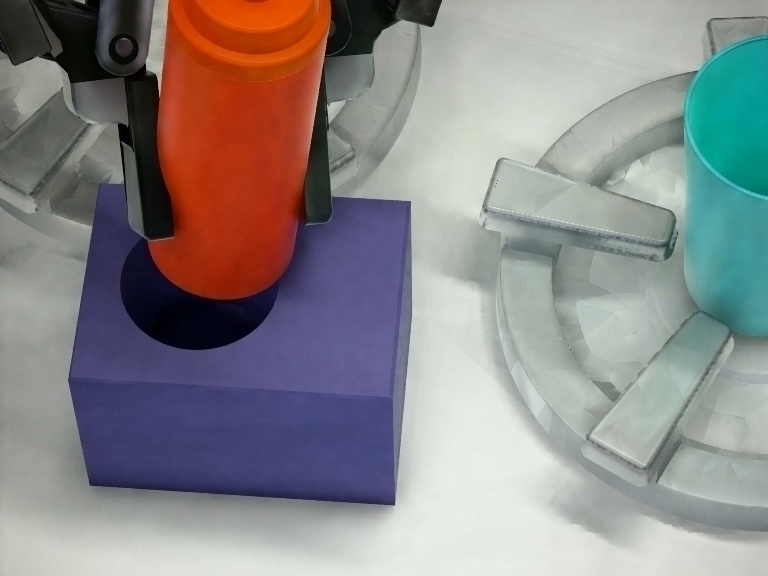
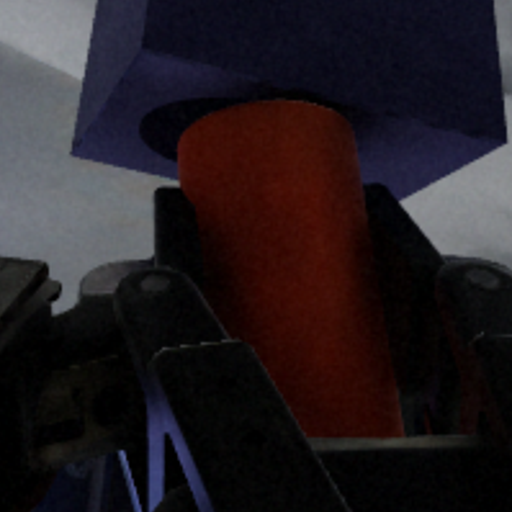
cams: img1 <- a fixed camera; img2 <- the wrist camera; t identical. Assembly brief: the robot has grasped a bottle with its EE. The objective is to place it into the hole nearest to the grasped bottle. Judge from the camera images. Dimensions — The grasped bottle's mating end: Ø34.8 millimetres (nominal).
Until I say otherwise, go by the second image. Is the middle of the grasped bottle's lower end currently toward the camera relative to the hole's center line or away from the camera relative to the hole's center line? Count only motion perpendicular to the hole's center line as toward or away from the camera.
Toward

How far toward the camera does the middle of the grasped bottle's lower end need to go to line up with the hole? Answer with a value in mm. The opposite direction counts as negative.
-7.5

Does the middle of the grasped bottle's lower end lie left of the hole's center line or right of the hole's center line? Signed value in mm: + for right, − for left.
7.2

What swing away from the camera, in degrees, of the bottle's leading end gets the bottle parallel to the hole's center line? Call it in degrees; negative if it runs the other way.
-1.0
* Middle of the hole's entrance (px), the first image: [199, 281]
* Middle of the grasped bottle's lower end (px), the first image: [220, 242]
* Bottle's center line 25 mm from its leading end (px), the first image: [228, 178]
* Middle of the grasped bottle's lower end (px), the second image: [264, 138]
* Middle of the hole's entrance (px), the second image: [228, 139]
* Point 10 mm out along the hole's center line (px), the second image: [224, 184]
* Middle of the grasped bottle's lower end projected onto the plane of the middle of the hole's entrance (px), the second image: [264, 126]
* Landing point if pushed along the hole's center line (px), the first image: [221, 248]
